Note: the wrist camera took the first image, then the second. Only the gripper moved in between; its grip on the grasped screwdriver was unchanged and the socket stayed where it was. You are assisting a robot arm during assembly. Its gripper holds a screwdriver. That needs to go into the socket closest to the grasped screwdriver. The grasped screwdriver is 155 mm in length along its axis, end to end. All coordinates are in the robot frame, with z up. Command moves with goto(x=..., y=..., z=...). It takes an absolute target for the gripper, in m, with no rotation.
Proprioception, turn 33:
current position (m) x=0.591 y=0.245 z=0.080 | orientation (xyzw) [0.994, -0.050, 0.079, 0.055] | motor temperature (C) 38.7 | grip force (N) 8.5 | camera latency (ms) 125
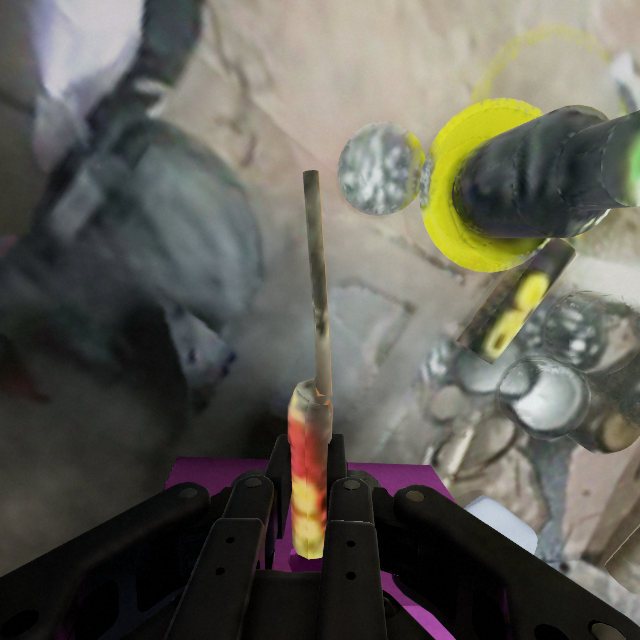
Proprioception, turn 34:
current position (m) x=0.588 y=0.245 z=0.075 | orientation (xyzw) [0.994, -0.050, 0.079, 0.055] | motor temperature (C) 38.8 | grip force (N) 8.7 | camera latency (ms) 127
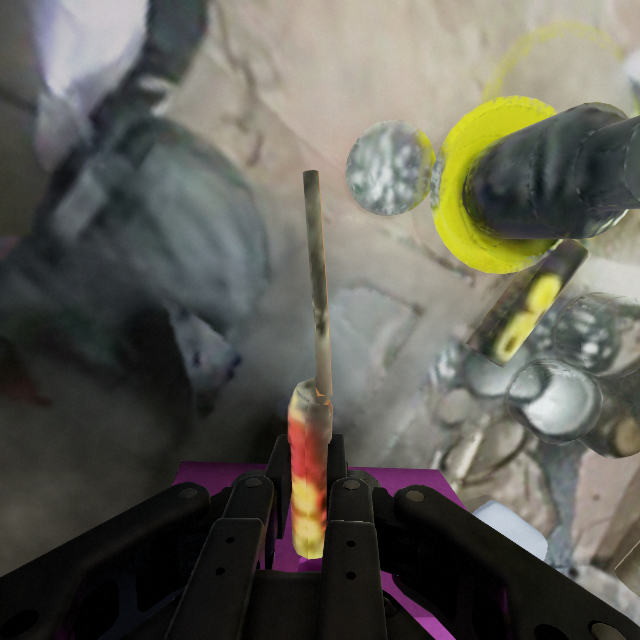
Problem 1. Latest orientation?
[0.994, -0.050, 0.079, 0.055]
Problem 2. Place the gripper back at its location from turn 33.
goto(x=0.591, y=0.245, z=0.080)
